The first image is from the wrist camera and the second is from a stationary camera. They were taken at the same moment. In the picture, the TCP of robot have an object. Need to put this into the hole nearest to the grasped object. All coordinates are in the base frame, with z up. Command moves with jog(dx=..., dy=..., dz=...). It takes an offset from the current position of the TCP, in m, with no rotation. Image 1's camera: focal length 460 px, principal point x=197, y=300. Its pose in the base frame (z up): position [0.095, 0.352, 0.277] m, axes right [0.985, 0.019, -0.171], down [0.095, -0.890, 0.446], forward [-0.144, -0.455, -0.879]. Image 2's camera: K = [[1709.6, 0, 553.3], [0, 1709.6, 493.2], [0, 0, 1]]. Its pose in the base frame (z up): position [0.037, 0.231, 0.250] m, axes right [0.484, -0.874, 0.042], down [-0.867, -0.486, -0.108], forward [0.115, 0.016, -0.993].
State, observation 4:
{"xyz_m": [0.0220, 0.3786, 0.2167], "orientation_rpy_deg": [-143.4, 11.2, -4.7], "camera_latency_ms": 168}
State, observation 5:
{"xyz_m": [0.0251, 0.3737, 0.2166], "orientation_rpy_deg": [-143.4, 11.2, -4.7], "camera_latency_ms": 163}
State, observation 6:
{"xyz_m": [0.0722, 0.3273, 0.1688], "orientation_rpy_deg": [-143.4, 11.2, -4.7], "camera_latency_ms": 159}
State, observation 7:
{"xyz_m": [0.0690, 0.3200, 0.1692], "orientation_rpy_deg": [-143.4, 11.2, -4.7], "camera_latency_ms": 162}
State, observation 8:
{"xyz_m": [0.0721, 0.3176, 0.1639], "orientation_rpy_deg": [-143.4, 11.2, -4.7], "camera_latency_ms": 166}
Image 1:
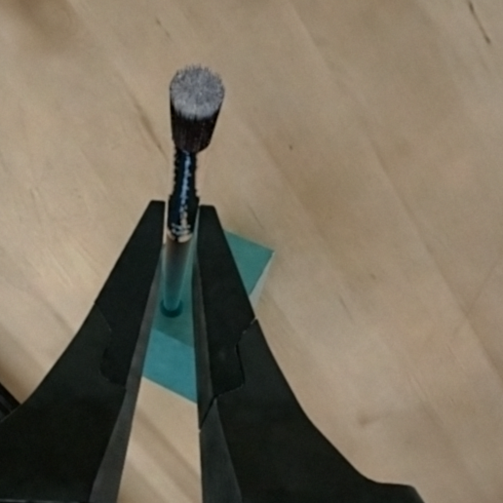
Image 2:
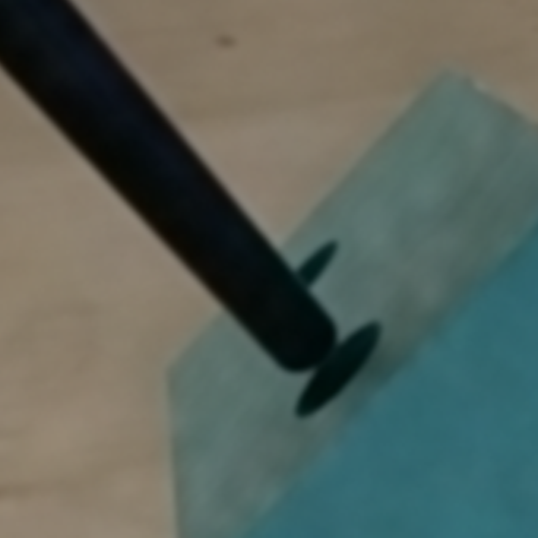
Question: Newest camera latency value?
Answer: 166 ms

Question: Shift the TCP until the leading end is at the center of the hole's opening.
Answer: jog(dx=-0.0001, dy=-0.0022, dz=-0.0014)
